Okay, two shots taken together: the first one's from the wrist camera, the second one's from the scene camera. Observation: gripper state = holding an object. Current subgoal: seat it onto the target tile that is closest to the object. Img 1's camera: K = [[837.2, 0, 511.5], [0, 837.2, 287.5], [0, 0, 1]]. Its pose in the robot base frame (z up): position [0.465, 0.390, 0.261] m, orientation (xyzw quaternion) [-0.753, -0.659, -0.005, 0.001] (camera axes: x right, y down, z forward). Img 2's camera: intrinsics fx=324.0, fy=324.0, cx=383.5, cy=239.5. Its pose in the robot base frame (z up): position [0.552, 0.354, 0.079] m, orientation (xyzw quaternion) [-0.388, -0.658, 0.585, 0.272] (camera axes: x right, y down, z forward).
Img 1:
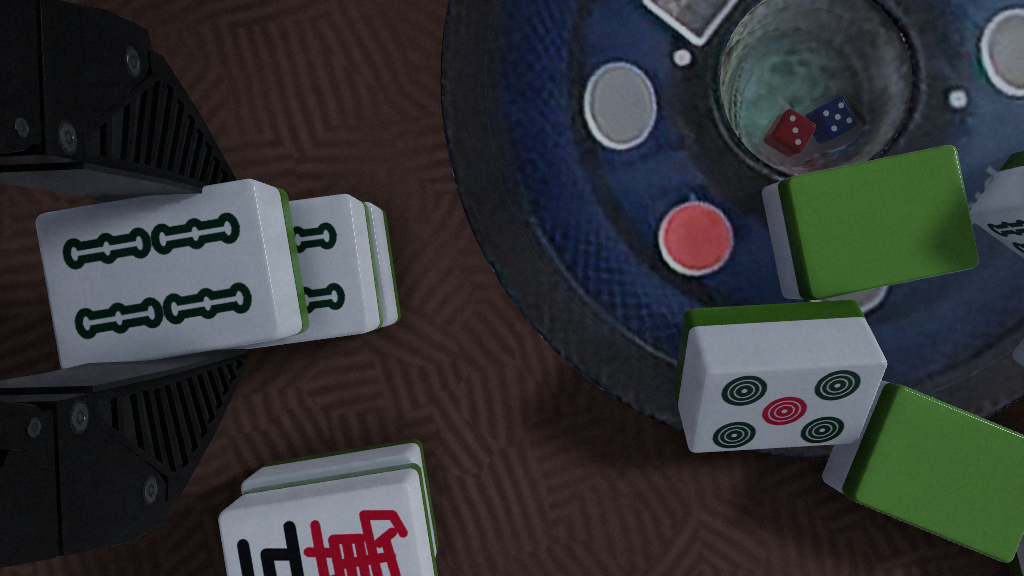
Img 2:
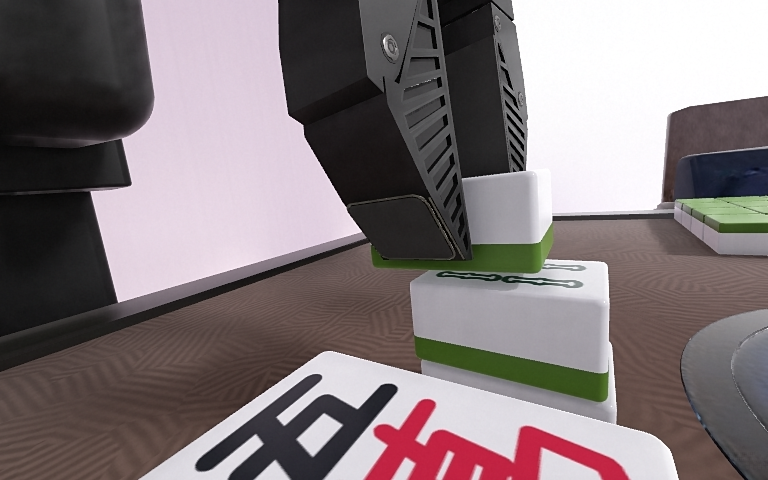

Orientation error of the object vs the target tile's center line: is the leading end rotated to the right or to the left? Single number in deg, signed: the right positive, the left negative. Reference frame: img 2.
1
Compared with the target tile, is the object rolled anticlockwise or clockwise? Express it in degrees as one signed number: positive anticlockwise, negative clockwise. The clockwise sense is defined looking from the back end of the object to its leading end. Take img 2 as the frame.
2
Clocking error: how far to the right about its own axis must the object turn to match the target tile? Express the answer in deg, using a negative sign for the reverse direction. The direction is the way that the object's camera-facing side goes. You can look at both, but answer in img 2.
-2
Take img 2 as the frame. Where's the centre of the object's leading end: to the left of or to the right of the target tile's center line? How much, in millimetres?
13.0 mm left
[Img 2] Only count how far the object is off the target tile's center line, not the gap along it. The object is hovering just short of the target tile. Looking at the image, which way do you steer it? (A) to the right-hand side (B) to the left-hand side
A
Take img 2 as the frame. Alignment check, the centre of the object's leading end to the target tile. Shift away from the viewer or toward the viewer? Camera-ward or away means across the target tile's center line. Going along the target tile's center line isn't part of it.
Toward
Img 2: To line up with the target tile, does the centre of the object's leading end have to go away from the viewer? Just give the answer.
No
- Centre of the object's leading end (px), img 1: [201, 276]
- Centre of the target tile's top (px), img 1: [263, 275]
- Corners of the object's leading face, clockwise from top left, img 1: [90, 220], [288, 187], [312, 331], [114, 364]
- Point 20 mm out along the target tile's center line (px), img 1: [237, 274]
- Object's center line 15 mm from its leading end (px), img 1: [175, 276]
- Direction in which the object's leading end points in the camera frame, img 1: [0.01, -0.02, 1.00]
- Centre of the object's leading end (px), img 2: [463, 256]
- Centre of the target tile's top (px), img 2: [507, 271]
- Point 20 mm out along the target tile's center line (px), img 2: [505, 204]
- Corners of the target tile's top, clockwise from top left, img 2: [406, 281], [452, 254], [608, 260], [610, 301]
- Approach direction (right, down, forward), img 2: [0.10, 0.98, 0.17]
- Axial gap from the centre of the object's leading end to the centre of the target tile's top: 3.4 mm
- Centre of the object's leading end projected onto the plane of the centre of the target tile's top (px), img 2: [464, 266]
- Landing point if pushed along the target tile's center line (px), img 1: [206, 276]
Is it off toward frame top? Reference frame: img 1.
No
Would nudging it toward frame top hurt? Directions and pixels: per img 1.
No
